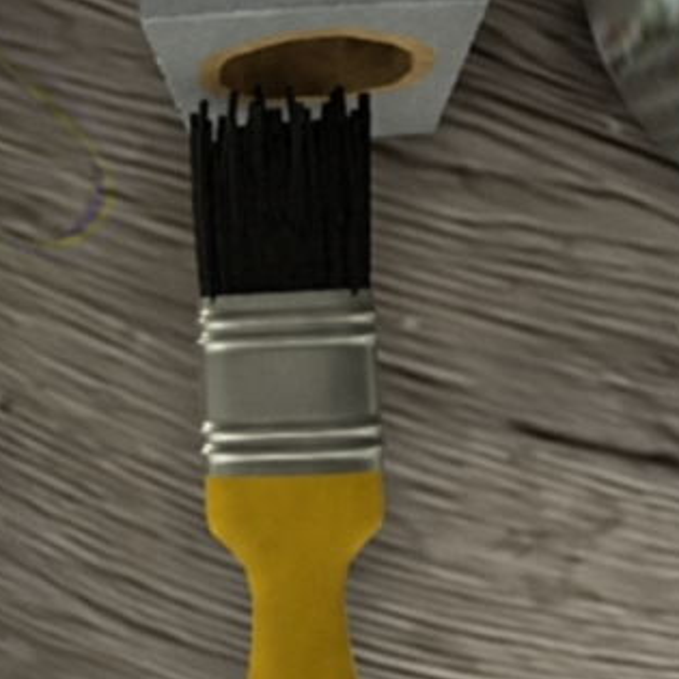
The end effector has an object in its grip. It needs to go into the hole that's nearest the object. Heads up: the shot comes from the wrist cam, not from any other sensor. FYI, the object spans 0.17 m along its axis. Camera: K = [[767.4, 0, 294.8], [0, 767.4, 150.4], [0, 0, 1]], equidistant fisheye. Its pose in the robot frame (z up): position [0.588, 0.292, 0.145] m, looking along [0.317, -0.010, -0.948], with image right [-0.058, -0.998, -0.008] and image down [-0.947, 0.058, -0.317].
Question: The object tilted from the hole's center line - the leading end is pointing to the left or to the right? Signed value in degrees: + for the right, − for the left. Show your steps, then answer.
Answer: Leading end at (277, 100)
50 mm back along its center line: (290, 424)
If it were straight, that would be at (295, 424)
The difference has a component of 5.3 px to the left
At about 6.95 px/mm, that's 5.3 / 6.95 = 0.8 mm
Its back end leans asin(0.8 / 50) = 1° that way, so its leading end points to the right
Answer: 1

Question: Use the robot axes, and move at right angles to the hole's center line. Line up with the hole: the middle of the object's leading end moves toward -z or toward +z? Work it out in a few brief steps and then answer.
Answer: Move to the right ≈ 6.3 mm, along [0.00, -1.00, 0.02]
Move away from the viewer ≈ -2.3 mm, along [0.00, -0.02, -1.00]
z: 6.3 × 0.02 + -2.3 × -1.0 = 2.4 mm
Answer: +z

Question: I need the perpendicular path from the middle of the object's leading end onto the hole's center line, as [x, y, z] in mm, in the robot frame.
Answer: [0.0, -6.2, 2.4]

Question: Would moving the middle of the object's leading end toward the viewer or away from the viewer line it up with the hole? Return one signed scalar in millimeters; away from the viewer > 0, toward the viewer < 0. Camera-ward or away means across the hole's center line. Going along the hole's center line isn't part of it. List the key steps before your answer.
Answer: Leading end at (277, 100), hole at (315, 69)
Gap along the axis ≈ 4.0 mm
Pushed straight in, it lands at (276, 77)
Its miss has a component of 5.8 px away from the viewer
Scale that way ≈ 2.58 px/mm
Offset = 5.8 / 2.58 = 2.2 mm
Answer: -2.2

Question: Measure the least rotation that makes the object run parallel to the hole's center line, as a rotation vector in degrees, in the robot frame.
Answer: [0, 0, 1]

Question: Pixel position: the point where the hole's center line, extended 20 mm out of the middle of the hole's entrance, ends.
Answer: (324, 191)

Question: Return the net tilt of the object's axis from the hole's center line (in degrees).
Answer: 1
